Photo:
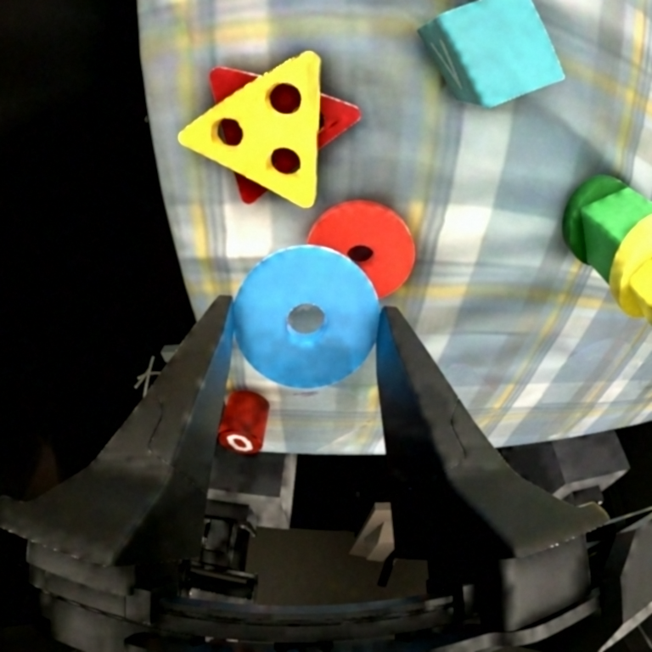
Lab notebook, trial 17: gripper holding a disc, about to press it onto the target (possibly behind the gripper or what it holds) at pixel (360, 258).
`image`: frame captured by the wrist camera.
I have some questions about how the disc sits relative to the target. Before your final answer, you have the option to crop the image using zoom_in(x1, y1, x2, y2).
zoom_in(150, 130, 450, 430)
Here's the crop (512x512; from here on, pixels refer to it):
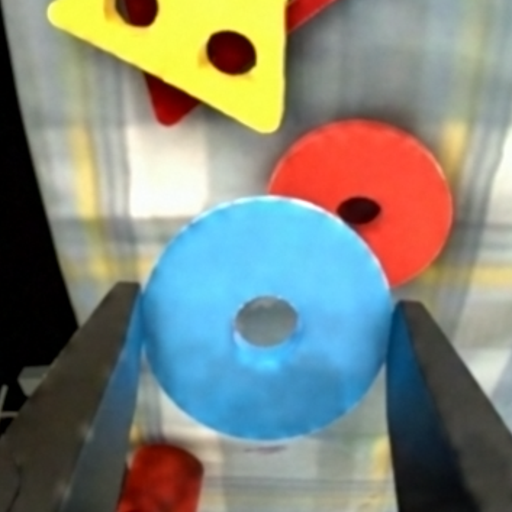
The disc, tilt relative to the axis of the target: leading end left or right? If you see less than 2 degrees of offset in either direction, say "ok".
Left
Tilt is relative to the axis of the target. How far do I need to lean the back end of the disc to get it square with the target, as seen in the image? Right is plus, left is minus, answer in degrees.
-7.3°
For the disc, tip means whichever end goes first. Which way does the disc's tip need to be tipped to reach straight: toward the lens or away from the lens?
Toward the lens, by 22.6°.
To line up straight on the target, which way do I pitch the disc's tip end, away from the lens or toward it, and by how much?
Toward the lens, 22.6°
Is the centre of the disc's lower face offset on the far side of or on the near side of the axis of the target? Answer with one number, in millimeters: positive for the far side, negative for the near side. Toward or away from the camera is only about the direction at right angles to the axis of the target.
0
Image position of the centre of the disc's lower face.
[265, 316]
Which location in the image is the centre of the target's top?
[358, 218]
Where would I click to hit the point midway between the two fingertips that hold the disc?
[261, 307]
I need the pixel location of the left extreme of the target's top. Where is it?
[264, 215]
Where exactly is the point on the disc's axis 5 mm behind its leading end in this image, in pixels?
[266, 324]
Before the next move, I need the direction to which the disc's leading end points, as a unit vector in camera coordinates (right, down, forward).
[-0.09, -0.32, 0.94]
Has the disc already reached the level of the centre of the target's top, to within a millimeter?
No
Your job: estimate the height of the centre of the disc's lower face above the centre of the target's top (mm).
37 mm
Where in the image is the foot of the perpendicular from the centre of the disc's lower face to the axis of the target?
[366, 318]
